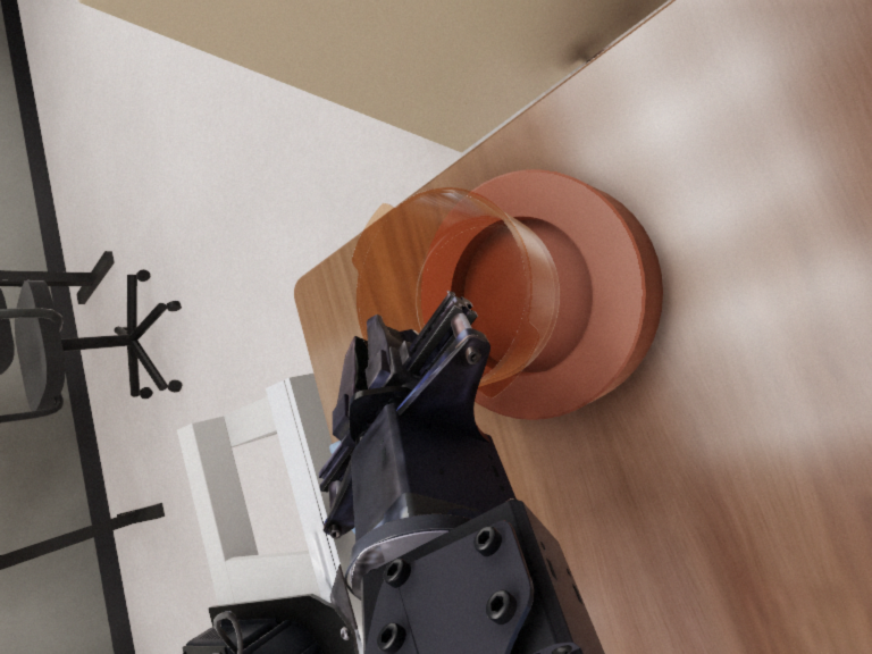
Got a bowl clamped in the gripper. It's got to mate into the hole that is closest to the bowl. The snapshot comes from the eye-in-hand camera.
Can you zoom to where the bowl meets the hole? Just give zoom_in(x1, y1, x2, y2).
zoom_in(410, 130, 750, 470)
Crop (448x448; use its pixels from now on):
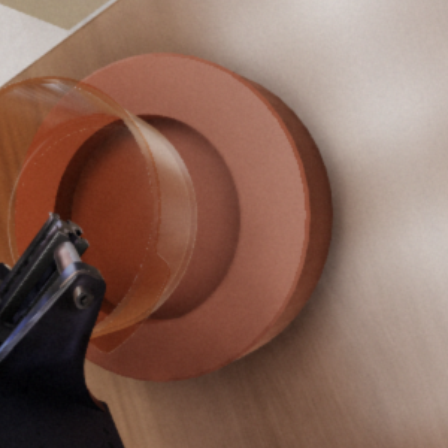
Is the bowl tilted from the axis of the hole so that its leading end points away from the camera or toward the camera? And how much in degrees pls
5° away
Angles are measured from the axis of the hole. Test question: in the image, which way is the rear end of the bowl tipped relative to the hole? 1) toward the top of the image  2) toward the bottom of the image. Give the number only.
1
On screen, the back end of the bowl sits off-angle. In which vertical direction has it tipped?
Up
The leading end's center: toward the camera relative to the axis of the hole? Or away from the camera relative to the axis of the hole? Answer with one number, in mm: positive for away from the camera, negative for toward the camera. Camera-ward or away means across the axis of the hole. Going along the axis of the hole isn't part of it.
0.5
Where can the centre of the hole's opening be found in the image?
(136, 220)
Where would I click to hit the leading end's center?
(91, 222)
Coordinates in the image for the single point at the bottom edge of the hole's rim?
(139, 324)
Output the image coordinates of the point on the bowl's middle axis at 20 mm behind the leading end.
(63, 219)
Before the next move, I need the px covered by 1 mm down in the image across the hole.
2.5
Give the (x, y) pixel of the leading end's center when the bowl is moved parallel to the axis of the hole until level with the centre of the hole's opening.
(135, 221)
